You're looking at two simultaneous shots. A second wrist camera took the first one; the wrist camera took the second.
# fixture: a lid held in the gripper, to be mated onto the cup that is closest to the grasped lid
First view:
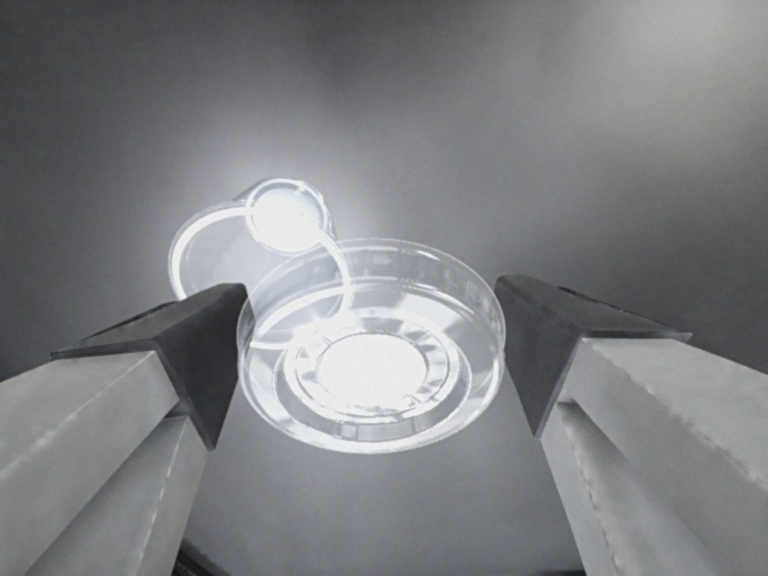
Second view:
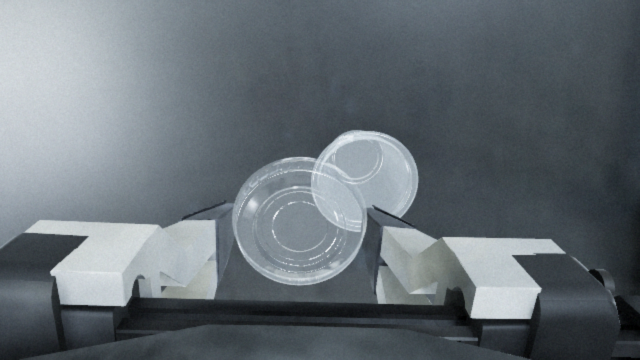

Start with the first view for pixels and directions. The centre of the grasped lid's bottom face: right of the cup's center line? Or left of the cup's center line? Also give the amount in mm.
Right, 23.8 mm

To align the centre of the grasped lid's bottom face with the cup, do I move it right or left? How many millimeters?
Left, 23.8 mm

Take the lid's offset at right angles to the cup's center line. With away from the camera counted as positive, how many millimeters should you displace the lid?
10.9 mm

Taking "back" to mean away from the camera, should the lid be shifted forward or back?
back

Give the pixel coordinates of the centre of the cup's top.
(263, 287)

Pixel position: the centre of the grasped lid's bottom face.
(372, 352)

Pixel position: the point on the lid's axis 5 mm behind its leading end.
(372, 374)

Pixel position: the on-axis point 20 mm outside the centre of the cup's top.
(243, 349)

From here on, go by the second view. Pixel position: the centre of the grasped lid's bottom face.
(300, 221)

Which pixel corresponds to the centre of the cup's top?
(365, 184)

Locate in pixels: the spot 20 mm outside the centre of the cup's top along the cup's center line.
(371, 204)

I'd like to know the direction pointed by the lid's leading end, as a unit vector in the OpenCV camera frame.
[-0.04, -0.35, 0.94]

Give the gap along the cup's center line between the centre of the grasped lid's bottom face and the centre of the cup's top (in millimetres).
26.4 mm

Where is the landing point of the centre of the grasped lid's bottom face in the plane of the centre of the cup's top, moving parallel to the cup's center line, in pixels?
(300, 192)

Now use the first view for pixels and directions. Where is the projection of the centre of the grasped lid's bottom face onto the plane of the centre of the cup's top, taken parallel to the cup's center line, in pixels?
(371, 268)

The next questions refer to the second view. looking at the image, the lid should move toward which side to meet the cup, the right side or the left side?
the right side

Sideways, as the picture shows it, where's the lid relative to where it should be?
Too far left
